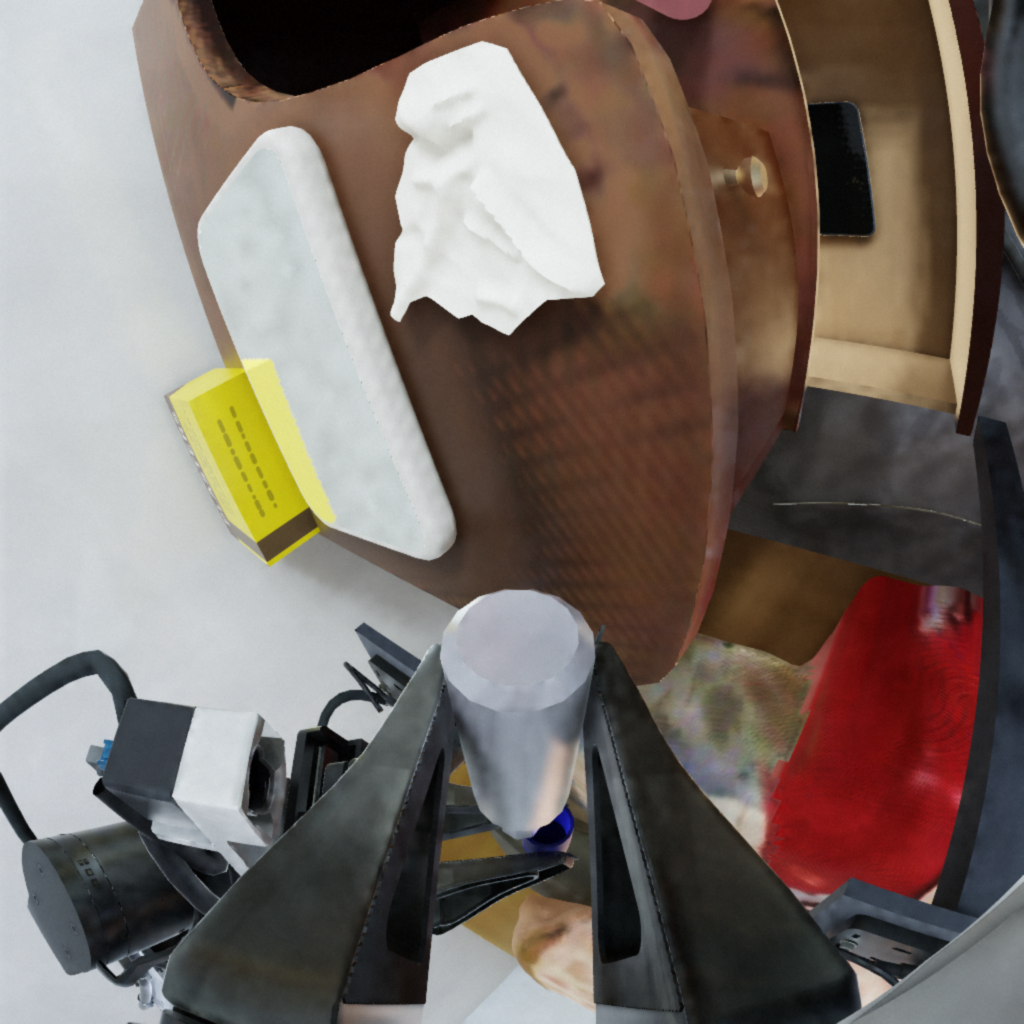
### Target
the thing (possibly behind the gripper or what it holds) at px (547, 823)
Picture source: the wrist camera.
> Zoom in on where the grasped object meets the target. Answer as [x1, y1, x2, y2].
[420, 710, 600, 890]
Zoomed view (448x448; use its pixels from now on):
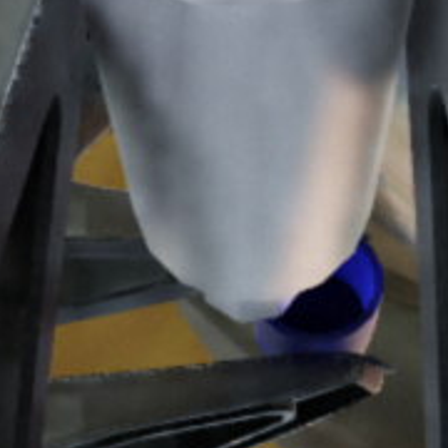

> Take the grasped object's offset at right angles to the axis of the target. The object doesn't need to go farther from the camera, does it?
Yes, it does.

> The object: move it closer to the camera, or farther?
Farther

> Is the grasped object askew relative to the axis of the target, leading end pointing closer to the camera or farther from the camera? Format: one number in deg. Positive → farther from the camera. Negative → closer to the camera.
0

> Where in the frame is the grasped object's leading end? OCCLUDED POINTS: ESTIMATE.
(251, 275)

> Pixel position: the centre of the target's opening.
(317, 282)

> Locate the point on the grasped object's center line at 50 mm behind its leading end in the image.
(246, 131)

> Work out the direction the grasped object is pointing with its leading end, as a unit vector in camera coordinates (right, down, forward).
[0.02, 0.77, 0.63]

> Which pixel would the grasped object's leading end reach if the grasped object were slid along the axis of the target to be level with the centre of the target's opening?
(251, 286)

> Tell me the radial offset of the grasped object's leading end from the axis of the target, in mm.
8.8 mm
